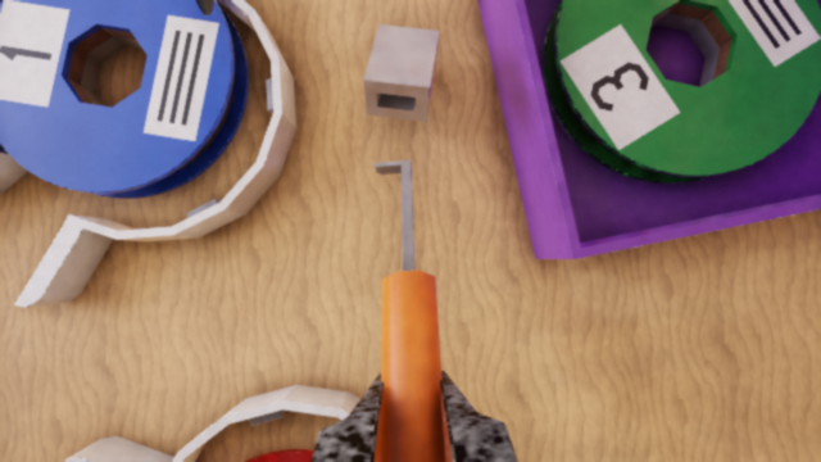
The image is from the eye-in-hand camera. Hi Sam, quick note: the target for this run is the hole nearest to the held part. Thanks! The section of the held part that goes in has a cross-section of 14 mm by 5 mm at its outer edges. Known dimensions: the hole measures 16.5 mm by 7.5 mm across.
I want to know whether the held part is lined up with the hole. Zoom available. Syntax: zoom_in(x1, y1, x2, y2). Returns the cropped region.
zoom_in(250, 60, 500, 310)
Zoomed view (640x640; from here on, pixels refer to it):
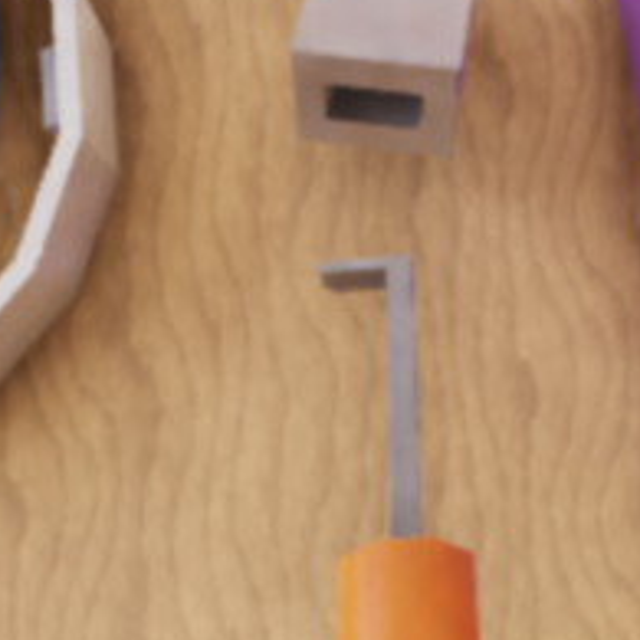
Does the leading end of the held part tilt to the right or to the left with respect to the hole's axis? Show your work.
Leading end at [366, 267]
50 mm back along its center line: [368, 568]
If it were straight, that would be at [305, 566]
The difference has a component of 61.7 px to the right
At about 7.81 px/mm, that's 61.7 / 7.81 = 7.9 mm
Its tail end leans asin(7.9 / 50) = 9° that way, so its leading end points to the left
So: Left
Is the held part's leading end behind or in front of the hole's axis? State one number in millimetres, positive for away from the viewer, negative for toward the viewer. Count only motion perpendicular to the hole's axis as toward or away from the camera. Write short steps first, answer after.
Leading end at [366, 267], hole at [373, 107]
Gap along the axis ≈ 32.2 mm
Pushed straight in, it lands at [396, 120]
Its miss has a component of 7.6 px away from the viewer
Scale that way ≈ 4.58 px/mm
Offset = 7.6 / 4.58 = 1.7 mm
So: 1.7
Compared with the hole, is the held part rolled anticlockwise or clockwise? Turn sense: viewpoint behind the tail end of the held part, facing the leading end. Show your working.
Across its leading end, its midline runs from [320, 270] to [412, 264]
Matched to the hole, that would run from [320, 267] to [412, 267]
So it's rolled about 5° anticlockwise
So: Anticlockwise
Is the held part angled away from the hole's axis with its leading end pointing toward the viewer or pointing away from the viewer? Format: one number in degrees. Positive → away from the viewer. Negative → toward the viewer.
2
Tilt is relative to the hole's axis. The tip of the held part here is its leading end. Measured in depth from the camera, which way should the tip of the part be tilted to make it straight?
Toward the camera
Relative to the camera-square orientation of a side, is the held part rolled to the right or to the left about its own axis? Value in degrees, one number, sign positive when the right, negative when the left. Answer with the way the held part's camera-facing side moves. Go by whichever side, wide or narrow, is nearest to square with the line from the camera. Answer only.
-5
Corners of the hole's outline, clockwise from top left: [323, 83], [423, 95], [421, 130], [325, 118]
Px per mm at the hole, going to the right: 6.1
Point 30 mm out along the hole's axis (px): [343, 243]
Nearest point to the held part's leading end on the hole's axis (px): [340, 254]
